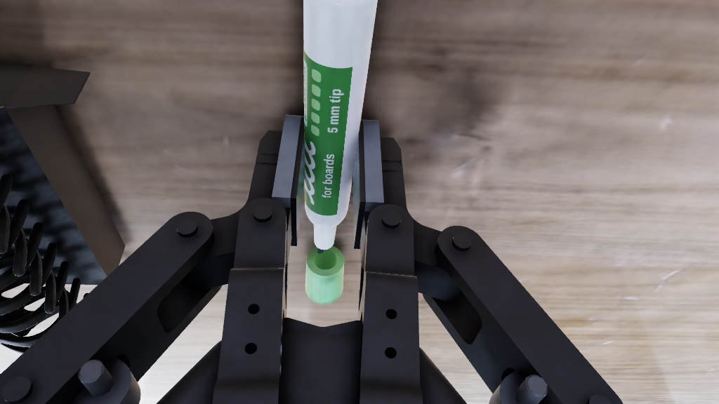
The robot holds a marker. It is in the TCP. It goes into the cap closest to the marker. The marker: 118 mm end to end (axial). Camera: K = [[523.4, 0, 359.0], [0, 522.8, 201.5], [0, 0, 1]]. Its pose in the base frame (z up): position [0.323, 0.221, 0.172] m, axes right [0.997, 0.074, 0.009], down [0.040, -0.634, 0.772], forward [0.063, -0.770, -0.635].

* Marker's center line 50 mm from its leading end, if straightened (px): (324, 169)
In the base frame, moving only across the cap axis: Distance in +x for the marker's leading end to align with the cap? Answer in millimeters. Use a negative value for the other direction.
2
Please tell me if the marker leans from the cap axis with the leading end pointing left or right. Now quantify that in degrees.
Left, 1.0°
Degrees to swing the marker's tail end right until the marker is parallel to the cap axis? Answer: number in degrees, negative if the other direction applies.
-1.0
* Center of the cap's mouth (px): (325, 259)
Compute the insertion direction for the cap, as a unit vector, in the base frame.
[0.00, -1.00, -0.01]
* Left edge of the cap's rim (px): (313, 259)
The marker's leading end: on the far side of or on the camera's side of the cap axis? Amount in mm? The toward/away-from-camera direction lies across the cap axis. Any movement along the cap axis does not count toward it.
Far side, 2 mm
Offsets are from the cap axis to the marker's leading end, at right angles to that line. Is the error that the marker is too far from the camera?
Yes
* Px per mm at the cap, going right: 2.4
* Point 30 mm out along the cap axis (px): (327, 215)
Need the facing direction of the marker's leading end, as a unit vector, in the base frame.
[-0.02, -1.00, -0.01]
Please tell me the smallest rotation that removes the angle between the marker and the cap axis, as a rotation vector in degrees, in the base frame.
[0, 0, 1]
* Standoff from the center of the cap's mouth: 3 mm
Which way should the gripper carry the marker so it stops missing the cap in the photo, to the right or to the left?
It should carry it to the right.
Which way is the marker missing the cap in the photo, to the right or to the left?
It's missing it to the left.
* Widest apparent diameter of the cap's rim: 23 px
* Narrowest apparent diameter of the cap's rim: 19 px
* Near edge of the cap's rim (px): (325, 269)
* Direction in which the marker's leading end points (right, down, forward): [-0.09, 0.62, 0.78]
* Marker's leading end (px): (321, 251)
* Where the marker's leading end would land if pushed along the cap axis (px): (321, 255)
